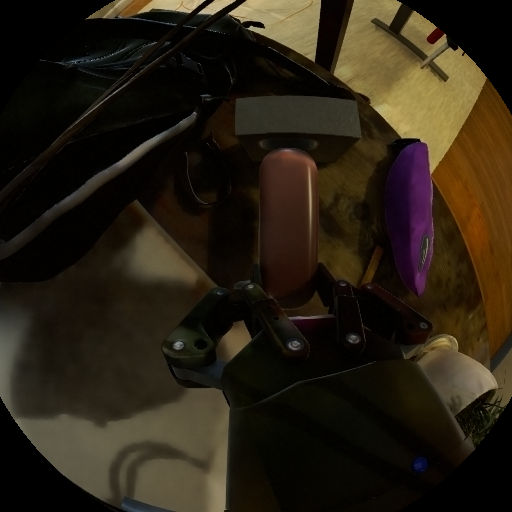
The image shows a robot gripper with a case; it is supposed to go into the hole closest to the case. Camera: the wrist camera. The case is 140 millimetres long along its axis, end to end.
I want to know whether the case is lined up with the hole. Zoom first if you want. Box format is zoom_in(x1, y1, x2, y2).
zoom_in(180, 90, 440, 350)
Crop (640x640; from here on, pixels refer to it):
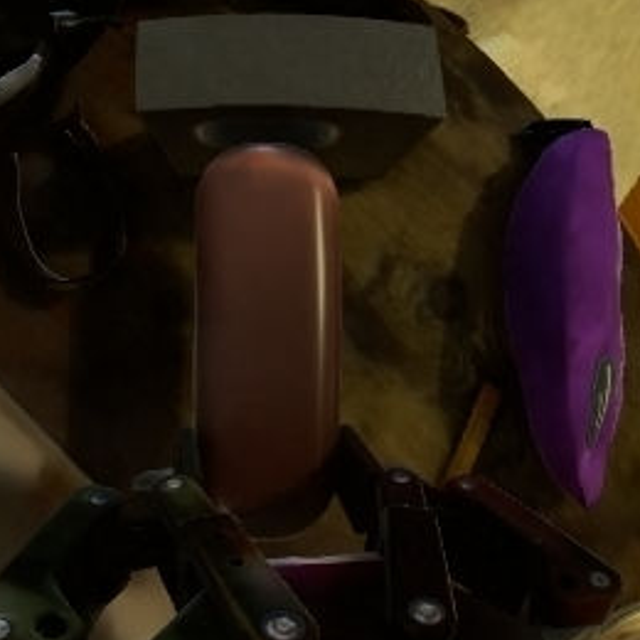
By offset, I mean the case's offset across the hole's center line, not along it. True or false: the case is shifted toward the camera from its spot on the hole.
True
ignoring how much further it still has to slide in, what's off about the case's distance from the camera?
it's too close
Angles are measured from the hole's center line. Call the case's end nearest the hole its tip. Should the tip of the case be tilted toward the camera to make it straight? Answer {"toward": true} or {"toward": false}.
{"toward": true}
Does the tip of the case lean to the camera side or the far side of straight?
It leans to the far side, by 7°.
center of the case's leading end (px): (265, 149)
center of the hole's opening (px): (266, 134)
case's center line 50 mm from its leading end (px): (267, 281)
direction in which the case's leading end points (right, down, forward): [0.01, -1.00, -0.10]
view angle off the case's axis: 65°
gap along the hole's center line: 11.0 mm
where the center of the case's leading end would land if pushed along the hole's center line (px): (264, 122)
